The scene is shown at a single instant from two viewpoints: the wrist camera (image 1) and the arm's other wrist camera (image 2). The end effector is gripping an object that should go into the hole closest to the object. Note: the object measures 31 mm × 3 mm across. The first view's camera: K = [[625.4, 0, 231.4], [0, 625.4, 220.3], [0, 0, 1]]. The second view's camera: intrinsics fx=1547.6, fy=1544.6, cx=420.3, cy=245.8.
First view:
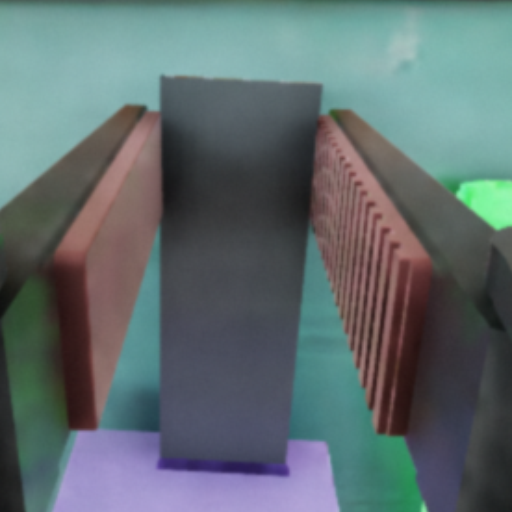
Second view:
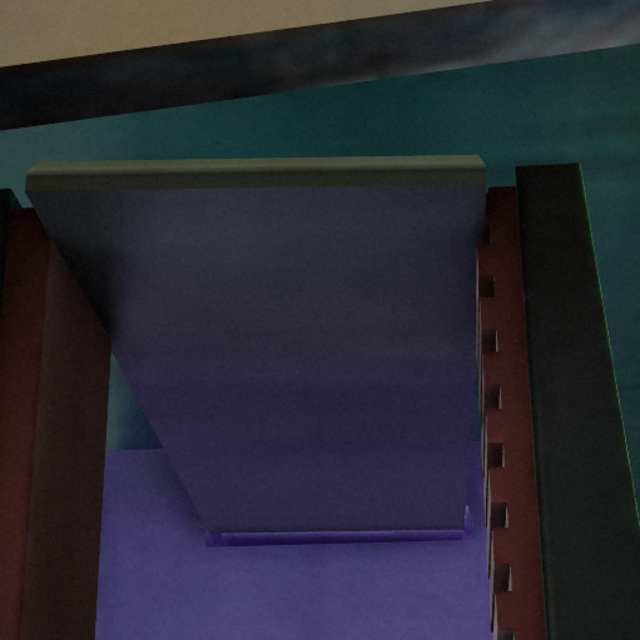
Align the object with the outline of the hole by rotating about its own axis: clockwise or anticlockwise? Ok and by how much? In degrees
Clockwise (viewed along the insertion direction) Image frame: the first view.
1.0° anticlockwise
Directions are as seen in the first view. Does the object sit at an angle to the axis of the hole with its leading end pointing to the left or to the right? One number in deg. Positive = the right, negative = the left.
1.3
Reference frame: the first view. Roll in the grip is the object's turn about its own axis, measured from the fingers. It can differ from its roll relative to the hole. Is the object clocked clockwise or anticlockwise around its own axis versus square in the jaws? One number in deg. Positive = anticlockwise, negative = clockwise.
-1.2
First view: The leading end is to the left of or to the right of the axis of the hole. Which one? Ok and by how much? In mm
0.2 mm left
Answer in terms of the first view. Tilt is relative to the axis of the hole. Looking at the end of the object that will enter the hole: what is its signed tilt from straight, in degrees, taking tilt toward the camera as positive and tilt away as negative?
2.2°
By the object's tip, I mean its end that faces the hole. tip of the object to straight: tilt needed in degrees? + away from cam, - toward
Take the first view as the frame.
+2.2°
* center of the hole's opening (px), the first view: (223, 465)
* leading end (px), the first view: (223, 456)
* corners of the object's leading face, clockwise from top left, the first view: (161, 449), (285, 455), (285, 464), (160, 457)
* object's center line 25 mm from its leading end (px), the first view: (227, 373)
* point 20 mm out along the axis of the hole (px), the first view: (228, 402)
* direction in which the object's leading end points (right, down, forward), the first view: [-0.04, 0.92, 0.38]
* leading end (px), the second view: (337, 519)
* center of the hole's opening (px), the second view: (339, 523)
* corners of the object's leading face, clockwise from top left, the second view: (210, 509), (463, 506), (464, 529), (209, 533)
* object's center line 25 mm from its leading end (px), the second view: (323, 460)
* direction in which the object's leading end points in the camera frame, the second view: [0.01, 0.42, 0.91]
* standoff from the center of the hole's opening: 3.0 mm
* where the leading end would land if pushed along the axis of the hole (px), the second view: (337, 524)
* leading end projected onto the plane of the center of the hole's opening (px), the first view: (222, 465)
